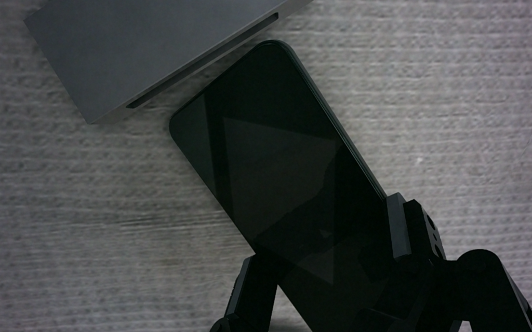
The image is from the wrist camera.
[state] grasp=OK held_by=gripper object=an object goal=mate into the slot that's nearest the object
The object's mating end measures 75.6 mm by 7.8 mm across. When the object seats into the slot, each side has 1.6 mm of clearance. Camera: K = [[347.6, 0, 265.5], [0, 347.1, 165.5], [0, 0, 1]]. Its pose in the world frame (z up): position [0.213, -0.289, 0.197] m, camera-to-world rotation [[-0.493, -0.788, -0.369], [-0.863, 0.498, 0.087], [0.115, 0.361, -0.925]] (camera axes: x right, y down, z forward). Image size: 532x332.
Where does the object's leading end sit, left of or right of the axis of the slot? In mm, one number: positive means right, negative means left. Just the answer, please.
+0.8
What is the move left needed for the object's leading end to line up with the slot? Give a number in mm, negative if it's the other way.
+0.8
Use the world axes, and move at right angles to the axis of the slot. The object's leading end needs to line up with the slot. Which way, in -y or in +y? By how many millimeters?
+y, 0.4 mm
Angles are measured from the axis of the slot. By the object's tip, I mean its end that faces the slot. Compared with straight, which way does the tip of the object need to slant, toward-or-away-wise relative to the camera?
Away from the camera
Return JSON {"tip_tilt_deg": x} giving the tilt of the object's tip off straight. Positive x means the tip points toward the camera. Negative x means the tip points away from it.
{"tip_tilt_deg": 4}
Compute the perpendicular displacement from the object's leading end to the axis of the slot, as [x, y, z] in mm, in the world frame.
[1.5, 0.4, 4.7]
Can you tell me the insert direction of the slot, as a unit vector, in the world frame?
[0.95, 0.00, -0.30]
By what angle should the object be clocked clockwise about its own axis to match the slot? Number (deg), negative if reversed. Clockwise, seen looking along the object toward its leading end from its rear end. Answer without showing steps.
+22
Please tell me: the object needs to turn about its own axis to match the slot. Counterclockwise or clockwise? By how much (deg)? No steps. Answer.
Clockwise, 22°
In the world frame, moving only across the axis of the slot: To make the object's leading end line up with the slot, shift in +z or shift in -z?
+z
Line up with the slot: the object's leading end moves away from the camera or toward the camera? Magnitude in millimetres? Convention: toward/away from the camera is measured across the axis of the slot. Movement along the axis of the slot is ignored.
Toward, 4.9 mm
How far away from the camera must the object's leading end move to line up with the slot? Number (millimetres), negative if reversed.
-4.9
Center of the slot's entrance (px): (201, 62)
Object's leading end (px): (214, 80)
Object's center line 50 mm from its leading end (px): (275, 168)
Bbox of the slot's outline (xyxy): [123, 10, 278, 108]
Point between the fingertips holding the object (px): (324, 237)
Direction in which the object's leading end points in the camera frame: [-0.57, -0.81, -0.14]
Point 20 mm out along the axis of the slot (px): (224, 102)
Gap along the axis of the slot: 8.4 mm
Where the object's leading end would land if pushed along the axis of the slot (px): (204, 64)
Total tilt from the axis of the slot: 6°
